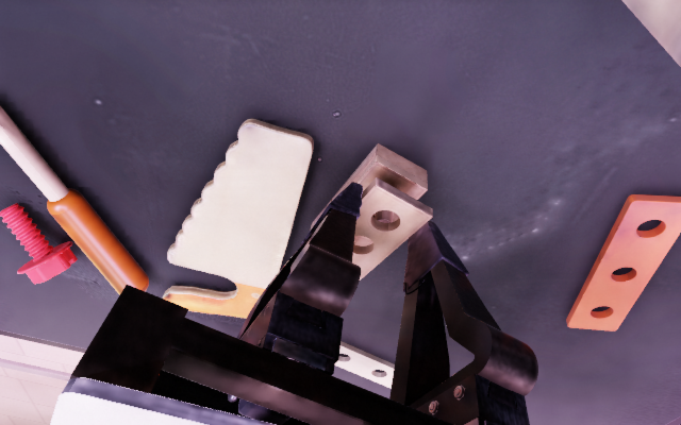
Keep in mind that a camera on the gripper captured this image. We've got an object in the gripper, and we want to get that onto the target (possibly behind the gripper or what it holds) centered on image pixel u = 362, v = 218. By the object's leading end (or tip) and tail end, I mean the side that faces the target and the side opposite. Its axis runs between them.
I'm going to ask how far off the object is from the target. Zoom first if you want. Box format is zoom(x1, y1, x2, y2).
zoom(200, 70, 490, 360)
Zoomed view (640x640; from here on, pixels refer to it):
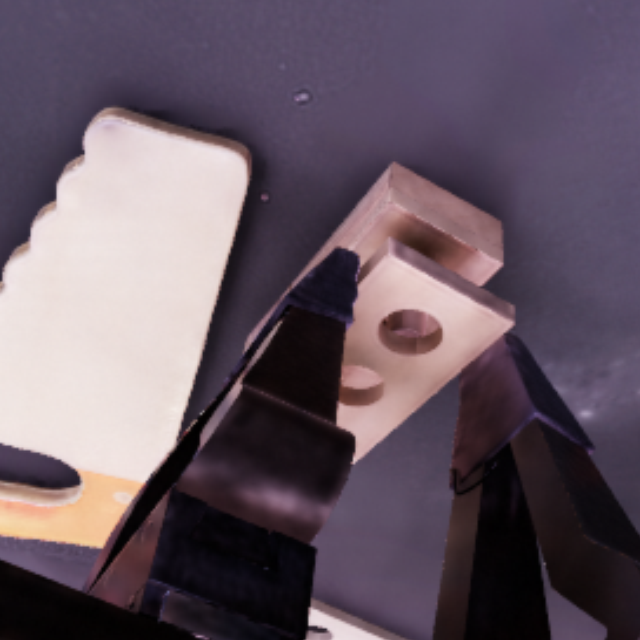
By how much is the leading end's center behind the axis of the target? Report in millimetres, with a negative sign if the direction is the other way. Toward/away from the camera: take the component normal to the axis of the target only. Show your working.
Leading end at (353,369), target at (358,328)
Gap along the axis ≈ 21.7 mm
Pushed straight on, it lands at (362,299)
Its miss has a component of 28.9 px toward the viewer
Scale that way ≈ 3.19 px/mm
Offset = 28.9 / 3.19 = 9.1 mm
So: -9.1
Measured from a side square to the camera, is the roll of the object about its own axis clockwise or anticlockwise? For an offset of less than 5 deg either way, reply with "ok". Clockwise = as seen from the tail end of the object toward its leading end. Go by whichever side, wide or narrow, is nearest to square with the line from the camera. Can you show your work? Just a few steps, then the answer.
Across its leading end, its midline runs from (294,339) to (410,398)
Square to the camera, that would run from (285,360) to (422,378)
So it's rolled about 28° clockwise
So: clockwise
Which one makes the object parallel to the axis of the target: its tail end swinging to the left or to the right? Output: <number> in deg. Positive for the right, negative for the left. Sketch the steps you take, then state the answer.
Leading end at (353,369)
10 mm back along its center line: (348,405)
If it were straight, that would be at (349,404)
The difference has a component of 0.2 px to the left
At about 4.97 px/mm, that's 0.2 / 4.97 = 0.0 mm
Its tail end leans asin(0.0 / 10) = 0° that way
So: 0
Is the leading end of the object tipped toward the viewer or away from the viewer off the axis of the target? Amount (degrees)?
toward, 1 deg
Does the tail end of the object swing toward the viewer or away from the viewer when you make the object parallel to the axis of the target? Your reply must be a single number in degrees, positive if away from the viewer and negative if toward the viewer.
-1
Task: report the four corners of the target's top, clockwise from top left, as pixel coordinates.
(389,199), (505,264), (333,431), (232,382)
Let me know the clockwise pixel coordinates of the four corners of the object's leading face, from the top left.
(389,235), (514,305), (325,473), (217,422)
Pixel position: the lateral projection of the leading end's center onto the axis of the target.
(349,398)
